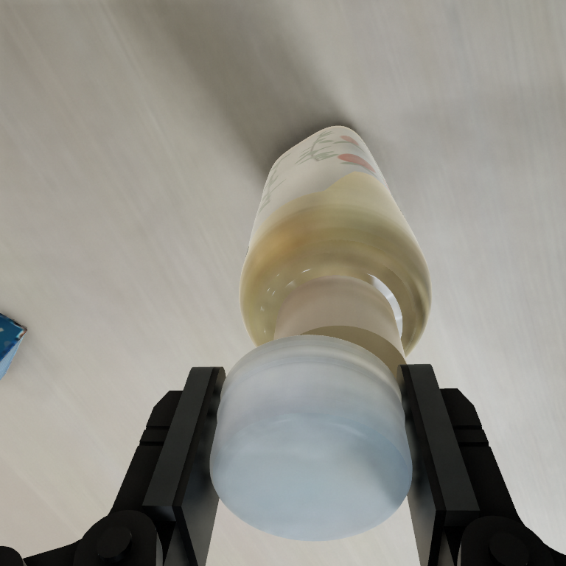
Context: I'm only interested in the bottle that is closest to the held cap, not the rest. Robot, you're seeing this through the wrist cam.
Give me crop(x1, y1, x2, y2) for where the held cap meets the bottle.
crop(130, 246, 450, 566)
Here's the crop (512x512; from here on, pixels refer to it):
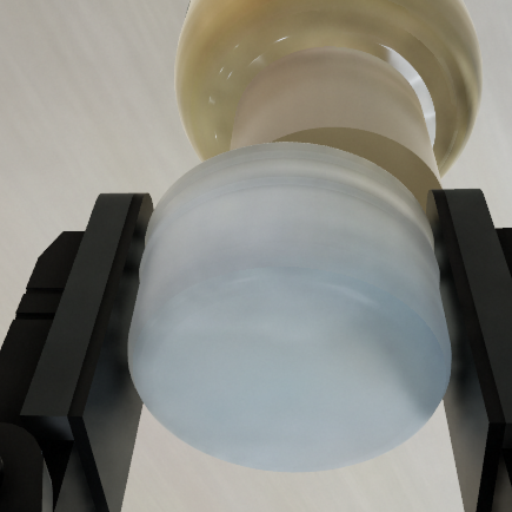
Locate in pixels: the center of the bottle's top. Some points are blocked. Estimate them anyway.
(332, 222)
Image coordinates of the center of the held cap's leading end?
(288, 256)
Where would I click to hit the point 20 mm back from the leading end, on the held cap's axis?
(287, 377)
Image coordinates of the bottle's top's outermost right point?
(448, 223)
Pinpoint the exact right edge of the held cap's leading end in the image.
(434, 257)
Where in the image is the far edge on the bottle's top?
(332, 307)
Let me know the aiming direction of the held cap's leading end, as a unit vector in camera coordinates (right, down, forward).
[0.06, -0.51, 0.86]
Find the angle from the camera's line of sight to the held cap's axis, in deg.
45 degrees
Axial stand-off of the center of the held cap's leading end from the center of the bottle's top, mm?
10 mm
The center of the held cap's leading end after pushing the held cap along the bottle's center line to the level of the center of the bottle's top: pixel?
(289, 211)
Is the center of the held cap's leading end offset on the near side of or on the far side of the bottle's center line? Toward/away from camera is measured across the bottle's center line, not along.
Near side
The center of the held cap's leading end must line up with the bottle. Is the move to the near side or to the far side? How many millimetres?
Far side, 2 mm
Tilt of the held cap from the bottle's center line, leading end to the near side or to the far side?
Near side
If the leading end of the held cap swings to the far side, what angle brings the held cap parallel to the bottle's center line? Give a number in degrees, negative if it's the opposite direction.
3
